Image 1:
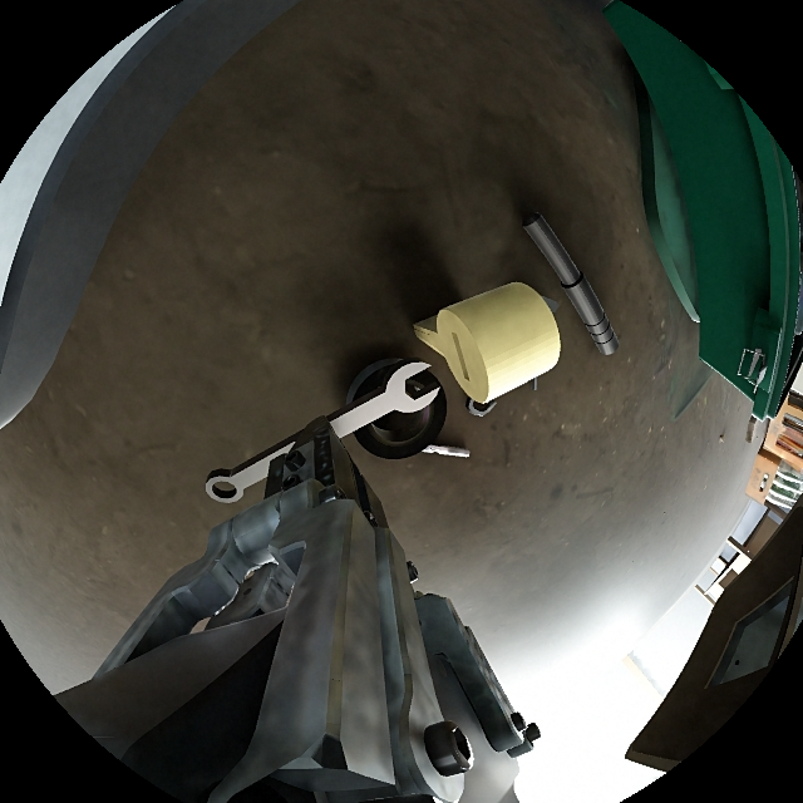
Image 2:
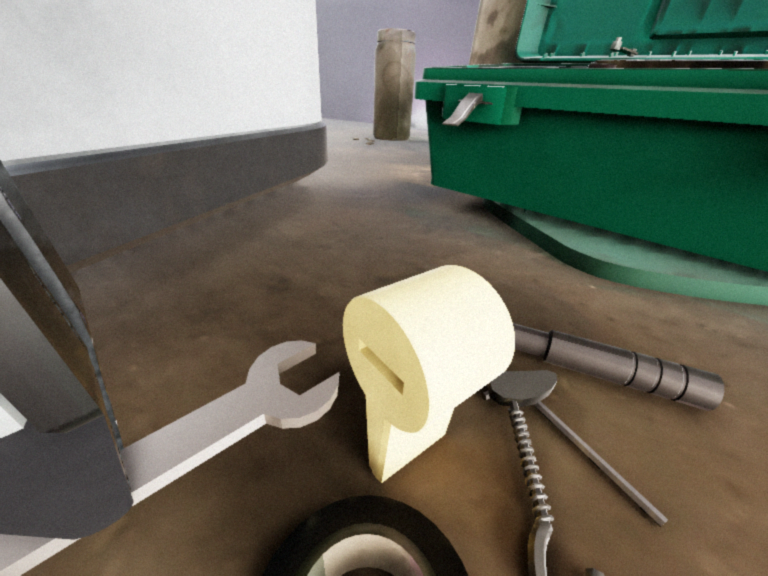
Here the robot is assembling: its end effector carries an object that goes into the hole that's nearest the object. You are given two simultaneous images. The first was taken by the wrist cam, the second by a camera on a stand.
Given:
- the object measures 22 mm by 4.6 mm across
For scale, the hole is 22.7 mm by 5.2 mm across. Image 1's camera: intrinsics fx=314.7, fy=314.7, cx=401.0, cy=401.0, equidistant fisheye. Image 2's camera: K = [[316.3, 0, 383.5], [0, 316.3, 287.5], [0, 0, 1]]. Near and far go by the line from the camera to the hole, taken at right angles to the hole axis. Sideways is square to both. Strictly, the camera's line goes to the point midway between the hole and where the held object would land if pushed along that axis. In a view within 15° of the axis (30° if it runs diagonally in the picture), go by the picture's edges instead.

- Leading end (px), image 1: (433, 373)
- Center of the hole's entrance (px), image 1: (460, 357)
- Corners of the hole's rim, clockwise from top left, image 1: (451, 331), (456, 333), (470, 381), (464, 378)
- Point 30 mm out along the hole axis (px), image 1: (396, 386)
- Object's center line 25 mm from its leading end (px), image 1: (375, 404)
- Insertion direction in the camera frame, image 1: [0.90, -0.42, 0.11]
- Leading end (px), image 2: (327, 362)
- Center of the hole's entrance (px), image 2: (379, 364)
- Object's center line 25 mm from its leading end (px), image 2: (231, 417)
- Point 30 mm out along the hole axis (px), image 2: (283, 414)
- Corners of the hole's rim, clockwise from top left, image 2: (358, 337), (404, 382), (402, 395), (358, 350)
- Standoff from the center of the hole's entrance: 16.1 mm
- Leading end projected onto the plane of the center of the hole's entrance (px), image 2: (375, 339)
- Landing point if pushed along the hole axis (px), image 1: (468, 357)
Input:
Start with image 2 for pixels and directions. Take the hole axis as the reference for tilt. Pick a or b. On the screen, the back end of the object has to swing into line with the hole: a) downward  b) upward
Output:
b
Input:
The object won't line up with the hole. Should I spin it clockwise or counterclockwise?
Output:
Spin it 11° counterclockwise.
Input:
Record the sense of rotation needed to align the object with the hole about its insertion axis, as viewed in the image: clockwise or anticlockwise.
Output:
anticlockwise
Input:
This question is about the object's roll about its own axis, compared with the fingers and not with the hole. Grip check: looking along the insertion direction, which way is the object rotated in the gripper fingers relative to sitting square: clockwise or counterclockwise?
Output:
Clockwise
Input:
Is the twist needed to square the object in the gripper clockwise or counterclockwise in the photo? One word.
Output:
counterclockwise
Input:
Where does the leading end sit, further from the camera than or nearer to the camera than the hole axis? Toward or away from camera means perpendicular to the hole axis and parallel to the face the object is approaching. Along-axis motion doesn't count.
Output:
Nearer
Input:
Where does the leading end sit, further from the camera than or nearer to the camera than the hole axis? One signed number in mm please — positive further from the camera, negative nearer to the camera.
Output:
-5.0
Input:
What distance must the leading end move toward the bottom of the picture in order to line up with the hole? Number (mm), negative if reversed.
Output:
7.1
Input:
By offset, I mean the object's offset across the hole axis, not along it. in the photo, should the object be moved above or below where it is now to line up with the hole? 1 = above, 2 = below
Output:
2
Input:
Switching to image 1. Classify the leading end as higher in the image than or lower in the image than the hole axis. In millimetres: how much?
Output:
1.6 mm lower
